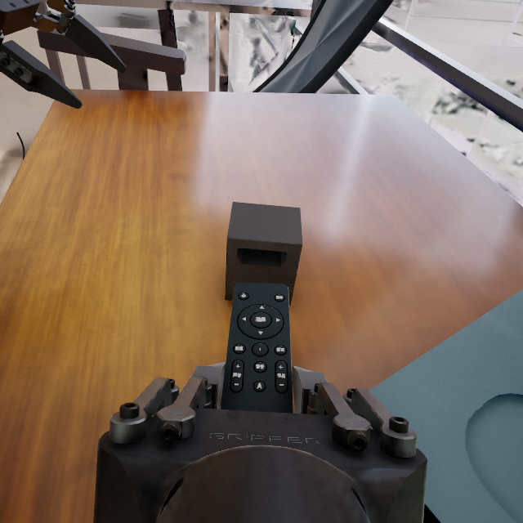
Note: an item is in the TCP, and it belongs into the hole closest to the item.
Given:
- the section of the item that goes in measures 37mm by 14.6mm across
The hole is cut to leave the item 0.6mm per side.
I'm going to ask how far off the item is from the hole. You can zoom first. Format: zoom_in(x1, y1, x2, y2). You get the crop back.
zoom_in(130, 210, 350, 430)
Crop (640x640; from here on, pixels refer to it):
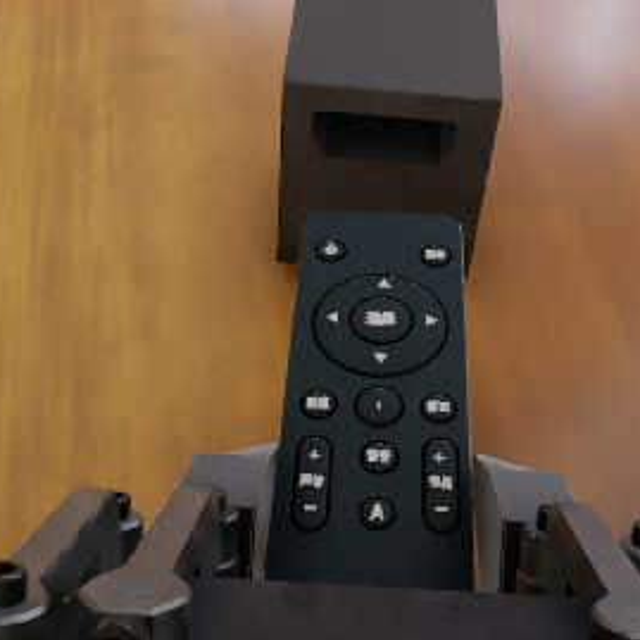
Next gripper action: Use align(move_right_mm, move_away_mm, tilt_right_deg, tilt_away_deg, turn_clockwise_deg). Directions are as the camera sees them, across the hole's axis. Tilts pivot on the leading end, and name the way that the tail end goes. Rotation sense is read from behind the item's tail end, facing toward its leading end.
align(-0.7, -0.2, 0, 2, 3)
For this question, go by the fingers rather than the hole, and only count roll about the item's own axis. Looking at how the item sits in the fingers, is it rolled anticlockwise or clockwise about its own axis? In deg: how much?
2° anticlockwise
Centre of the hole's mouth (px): (384, 139)
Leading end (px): (382, 233)
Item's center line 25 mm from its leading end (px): (379, 311)
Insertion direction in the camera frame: [0.03, -0.67, 0.74]
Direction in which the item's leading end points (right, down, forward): [0.03, -0.64, 0.77]
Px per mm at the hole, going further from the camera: 2.9
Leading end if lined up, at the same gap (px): (379, 233)
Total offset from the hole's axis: 0.7 mm
